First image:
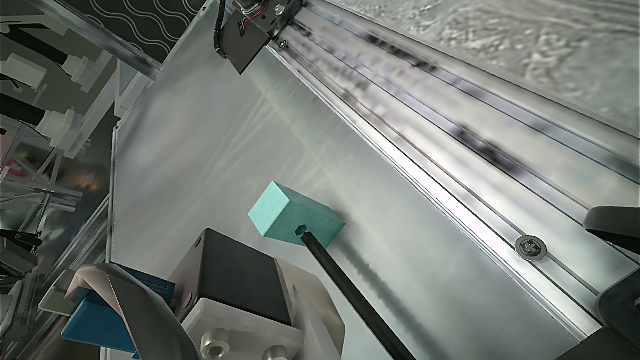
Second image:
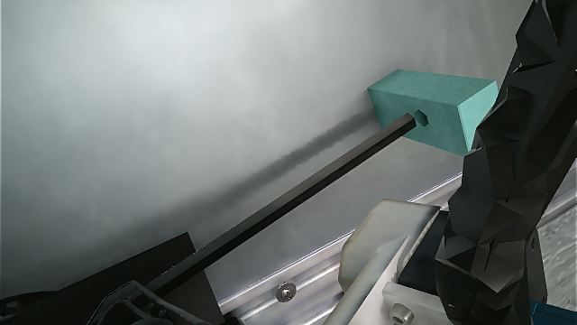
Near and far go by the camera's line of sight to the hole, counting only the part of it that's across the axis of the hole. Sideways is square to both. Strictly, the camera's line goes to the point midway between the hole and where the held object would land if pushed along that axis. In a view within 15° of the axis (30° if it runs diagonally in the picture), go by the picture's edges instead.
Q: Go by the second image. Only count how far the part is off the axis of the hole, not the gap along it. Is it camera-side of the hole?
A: No.

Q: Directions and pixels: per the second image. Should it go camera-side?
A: Yes.

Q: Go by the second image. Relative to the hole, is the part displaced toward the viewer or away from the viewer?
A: Away from the viewer

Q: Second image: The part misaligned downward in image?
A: No
